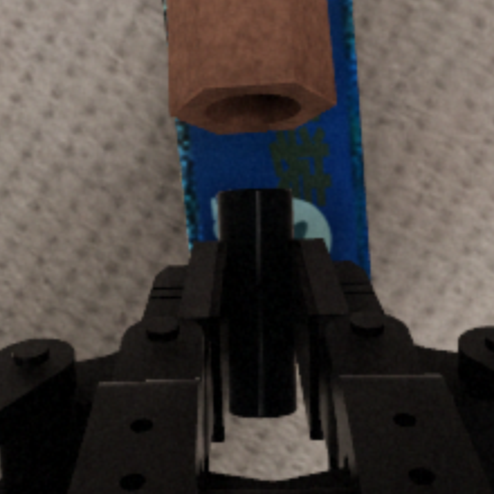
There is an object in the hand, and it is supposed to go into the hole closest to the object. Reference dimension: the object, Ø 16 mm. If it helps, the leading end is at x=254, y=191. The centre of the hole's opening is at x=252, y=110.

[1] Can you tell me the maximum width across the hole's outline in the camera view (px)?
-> 97 px
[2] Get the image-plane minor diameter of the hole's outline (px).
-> 32 px
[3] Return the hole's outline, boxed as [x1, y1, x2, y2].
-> [204, 93, 301, 125]
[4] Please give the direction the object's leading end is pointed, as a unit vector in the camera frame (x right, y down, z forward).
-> [-0.03, -0.98, 0.18]
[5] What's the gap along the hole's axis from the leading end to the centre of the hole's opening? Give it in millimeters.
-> 14.2 mm
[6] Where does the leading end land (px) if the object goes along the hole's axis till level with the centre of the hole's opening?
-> x=250, y=127
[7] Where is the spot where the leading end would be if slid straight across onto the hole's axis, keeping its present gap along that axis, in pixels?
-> x=256, y=178
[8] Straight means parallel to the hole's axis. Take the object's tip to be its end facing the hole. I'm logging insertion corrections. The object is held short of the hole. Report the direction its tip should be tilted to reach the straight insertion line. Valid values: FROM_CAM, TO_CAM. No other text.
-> FROM_CAM
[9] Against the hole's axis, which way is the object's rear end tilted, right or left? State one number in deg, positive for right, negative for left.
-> -1
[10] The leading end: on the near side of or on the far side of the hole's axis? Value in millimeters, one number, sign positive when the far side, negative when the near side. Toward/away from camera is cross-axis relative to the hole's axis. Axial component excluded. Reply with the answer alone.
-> 10.9
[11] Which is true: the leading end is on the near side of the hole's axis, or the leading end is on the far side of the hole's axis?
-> far side
